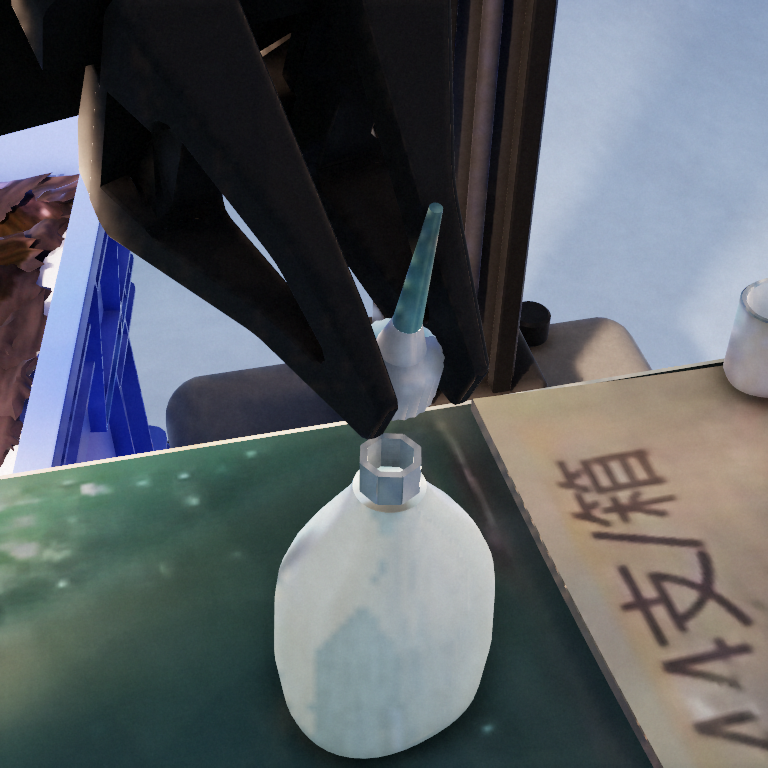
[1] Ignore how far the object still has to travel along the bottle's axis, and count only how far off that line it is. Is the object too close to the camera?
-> No.
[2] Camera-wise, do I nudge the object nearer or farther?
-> nearer
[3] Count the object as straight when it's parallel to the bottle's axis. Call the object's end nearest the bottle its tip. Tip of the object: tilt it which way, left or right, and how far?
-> 7.3° to the right
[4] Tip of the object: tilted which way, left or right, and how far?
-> 7.3° to the left
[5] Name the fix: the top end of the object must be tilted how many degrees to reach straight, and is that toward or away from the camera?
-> 11.7 degrees away from the camera
